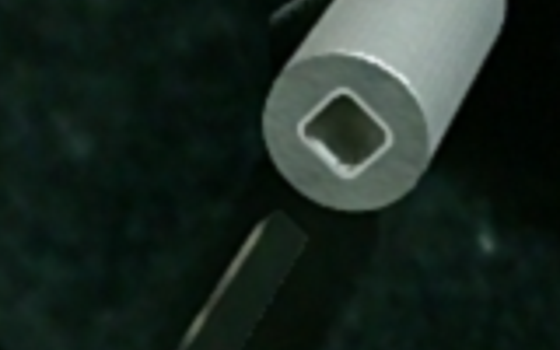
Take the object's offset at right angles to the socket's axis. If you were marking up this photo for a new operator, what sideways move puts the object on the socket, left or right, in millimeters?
Left, 1.7 mm
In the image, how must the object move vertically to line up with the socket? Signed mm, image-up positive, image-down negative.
-3.3 mm
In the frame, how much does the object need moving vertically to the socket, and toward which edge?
3.3 mm, toward the bottom edge
